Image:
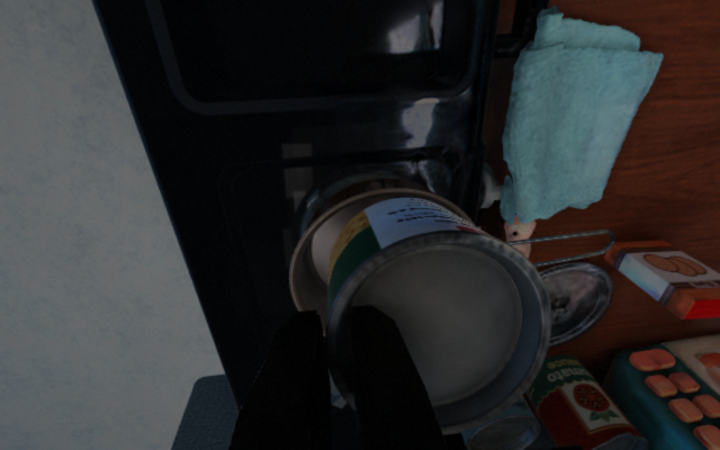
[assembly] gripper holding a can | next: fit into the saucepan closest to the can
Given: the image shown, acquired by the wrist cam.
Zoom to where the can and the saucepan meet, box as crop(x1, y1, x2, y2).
crop(220, 50, 620, 450)
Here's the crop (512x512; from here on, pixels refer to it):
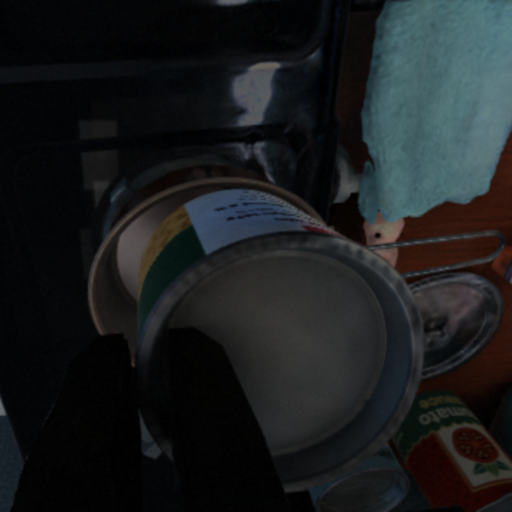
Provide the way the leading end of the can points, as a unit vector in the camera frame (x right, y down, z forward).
[-0.08, -0.25, 0.96]
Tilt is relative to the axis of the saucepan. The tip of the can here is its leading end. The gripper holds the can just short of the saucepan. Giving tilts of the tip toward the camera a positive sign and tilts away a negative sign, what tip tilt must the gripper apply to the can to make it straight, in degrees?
+14°
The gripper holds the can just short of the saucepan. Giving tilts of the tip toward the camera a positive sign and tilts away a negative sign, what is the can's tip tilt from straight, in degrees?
-14°
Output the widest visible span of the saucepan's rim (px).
236 px
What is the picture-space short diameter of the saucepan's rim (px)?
187 px
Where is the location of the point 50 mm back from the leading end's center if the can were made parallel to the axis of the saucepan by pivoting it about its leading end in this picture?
[276, 402]
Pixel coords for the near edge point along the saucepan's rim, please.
[181, 192]
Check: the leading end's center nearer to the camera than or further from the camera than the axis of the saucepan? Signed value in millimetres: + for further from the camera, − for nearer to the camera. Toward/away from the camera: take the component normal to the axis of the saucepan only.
-12.3
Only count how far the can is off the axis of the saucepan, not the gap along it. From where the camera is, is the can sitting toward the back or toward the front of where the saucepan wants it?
front
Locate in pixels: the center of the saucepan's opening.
[215, 293]
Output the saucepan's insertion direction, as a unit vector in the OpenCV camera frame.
[-0.10, -0.48, 0.87]
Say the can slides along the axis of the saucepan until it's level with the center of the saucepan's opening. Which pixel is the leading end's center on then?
[227, 262]
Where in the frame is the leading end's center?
[233, 281]
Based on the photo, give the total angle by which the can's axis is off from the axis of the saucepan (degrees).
14 deg
